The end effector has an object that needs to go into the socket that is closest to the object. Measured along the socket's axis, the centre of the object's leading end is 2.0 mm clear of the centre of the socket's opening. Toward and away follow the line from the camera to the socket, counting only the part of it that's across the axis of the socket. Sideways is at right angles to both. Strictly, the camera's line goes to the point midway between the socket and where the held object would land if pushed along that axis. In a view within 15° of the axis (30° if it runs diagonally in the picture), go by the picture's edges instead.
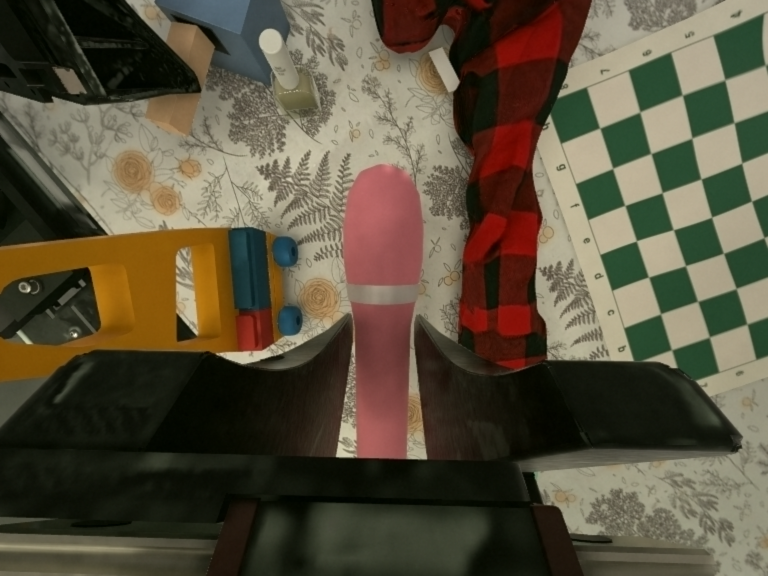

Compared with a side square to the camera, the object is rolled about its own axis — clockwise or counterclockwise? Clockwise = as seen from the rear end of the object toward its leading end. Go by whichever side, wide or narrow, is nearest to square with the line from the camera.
clockwise
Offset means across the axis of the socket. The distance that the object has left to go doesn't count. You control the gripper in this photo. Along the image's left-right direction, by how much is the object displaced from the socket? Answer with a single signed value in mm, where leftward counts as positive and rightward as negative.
+4.5 mm
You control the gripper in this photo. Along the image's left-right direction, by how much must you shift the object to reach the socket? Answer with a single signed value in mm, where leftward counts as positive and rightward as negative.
-4.5 mm
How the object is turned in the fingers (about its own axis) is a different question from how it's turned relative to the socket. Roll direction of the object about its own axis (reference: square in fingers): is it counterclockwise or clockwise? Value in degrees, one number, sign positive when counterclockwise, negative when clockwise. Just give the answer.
+1
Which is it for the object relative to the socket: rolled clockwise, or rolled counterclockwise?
counterclockwise
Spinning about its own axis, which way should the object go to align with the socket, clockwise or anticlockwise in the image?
It should go clockwise.
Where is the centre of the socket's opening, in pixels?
(202, 36)
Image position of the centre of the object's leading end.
(194, 34)
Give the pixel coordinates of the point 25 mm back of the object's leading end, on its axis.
(184, 65)
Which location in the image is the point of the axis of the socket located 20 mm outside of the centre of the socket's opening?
(195, 61)
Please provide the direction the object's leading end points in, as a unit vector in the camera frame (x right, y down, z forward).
[0.33, -0.94, -0.05]
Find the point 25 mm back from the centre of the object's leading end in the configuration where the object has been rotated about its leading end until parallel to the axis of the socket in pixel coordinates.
(185, 66)
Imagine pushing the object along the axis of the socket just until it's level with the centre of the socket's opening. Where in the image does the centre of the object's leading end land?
(194, 31)
